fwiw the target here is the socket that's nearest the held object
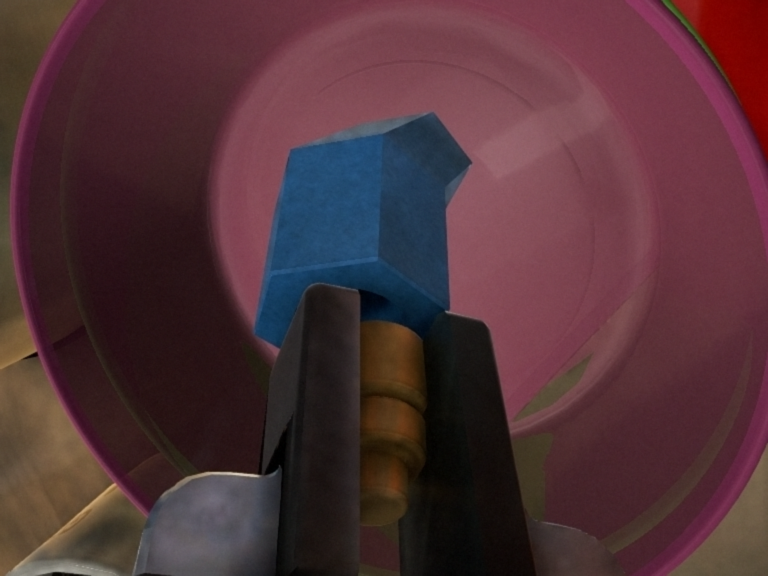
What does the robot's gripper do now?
Swing the held object's rear end 8° away from the camera, pivoting on its leading end. Move the held object 3.9 mm left. Then guide it straight in.
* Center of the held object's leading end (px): (374, 356)
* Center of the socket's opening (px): (348, 323)
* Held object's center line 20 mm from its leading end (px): (373, 479)
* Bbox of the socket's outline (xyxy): [293, 288, 404, 355]
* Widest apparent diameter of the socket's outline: 111 px
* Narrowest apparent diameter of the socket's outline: 67 px
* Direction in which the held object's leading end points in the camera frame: [-0.01, -0.68, 0.73]
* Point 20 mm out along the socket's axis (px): (340, 448)
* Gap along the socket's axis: 5.5 mm
